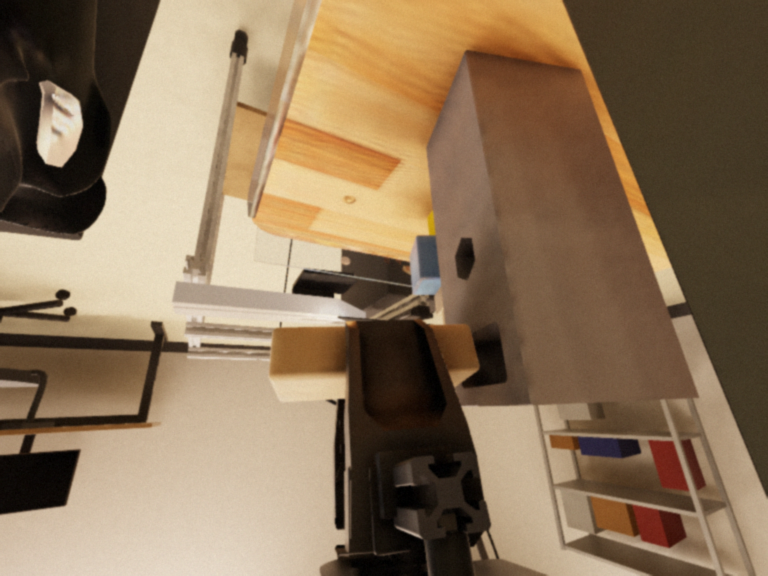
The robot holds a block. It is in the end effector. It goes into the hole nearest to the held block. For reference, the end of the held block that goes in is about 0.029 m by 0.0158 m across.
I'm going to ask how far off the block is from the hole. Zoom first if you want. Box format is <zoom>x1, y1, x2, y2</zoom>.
<zoom>230, 170, 590, 530</zoom>
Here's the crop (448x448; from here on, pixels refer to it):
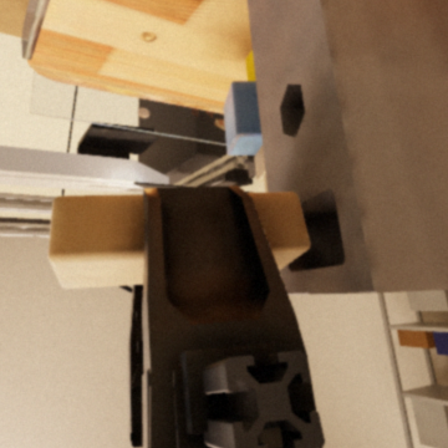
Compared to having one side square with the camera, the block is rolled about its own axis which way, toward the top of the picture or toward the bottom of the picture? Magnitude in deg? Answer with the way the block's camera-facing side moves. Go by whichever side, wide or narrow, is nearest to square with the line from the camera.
Up, 18 deg
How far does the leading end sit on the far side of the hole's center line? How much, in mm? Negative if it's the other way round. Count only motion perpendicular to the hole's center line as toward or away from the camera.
8.6
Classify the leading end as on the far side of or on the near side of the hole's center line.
Far side
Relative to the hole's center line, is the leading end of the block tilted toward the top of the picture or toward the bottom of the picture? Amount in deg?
Up, 1 deg
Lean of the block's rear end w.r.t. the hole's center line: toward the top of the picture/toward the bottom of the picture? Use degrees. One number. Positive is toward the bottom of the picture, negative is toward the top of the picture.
1
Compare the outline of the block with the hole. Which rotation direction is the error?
Counterclockwise
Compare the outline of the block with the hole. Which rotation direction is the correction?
Clockwise
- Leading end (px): (285, 236)
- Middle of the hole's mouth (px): (309, 234)
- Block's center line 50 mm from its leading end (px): (103, 243)
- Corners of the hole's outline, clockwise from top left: (282, 212), (333, 187), (346, 264), (289, 272)
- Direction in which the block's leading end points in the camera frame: [0.98, 0.01, 0.19]
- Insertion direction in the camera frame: [0.98, 0.03, 0.18]
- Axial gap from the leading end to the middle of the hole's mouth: 2.8 mm
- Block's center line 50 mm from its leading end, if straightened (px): (103, 239)
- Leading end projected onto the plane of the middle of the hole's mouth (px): (295, 236)
